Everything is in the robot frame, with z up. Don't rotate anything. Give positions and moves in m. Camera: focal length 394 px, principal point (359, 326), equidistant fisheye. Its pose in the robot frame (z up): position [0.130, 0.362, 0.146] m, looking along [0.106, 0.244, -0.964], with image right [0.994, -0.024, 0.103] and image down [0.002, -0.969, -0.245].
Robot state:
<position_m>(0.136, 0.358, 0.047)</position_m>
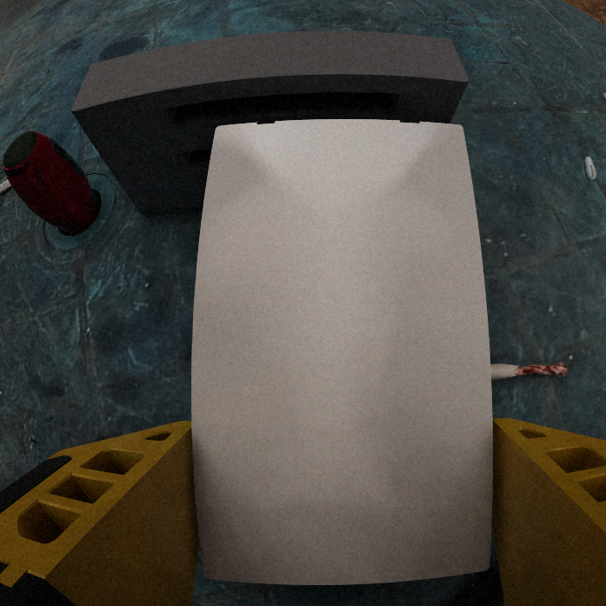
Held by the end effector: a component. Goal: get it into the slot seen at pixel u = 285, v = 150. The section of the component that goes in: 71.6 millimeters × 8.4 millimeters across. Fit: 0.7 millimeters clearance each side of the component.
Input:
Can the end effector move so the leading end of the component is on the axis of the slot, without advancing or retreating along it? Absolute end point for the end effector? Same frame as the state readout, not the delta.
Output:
(0.119, 0.357, 0.021)
